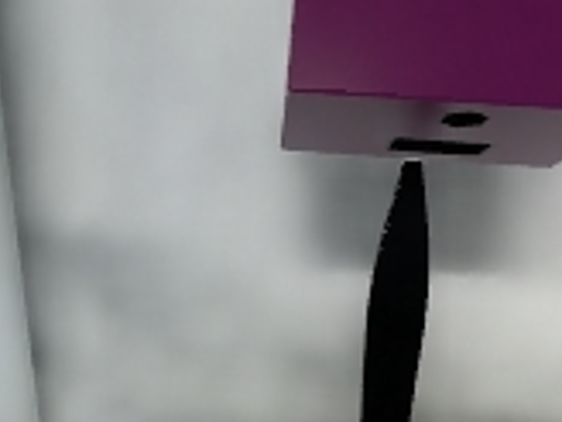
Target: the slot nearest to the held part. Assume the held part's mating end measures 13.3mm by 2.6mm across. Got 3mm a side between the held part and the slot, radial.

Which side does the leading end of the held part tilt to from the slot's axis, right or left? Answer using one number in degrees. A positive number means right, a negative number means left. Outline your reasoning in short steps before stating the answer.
Leading end at [412, 162]
30 mm back along its center line: [397, 313]
If it were straight, that would be at [390, 313]
The difference has a component of 7.3 px right
At about 4.51 px/mm, that's 7.3 / 4.51 = 1.6 mm
Its rear end leans asin(1.6 / 30) = 3° that way, so its leading end points left
Answer: -3
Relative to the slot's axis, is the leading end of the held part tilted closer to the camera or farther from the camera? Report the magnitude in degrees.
Closer, 2 degrees
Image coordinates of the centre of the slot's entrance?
[437, 147]
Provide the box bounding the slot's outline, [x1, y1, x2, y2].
[388, 138, 489, 155]
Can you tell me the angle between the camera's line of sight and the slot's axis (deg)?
75 degrees
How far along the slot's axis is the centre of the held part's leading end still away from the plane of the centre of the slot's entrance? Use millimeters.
2.2 mm
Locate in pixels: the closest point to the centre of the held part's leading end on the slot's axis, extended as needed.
[435, 159]
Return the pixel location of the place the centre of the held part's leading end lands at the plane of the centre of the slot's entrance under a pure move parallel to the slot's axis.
[414, 149]
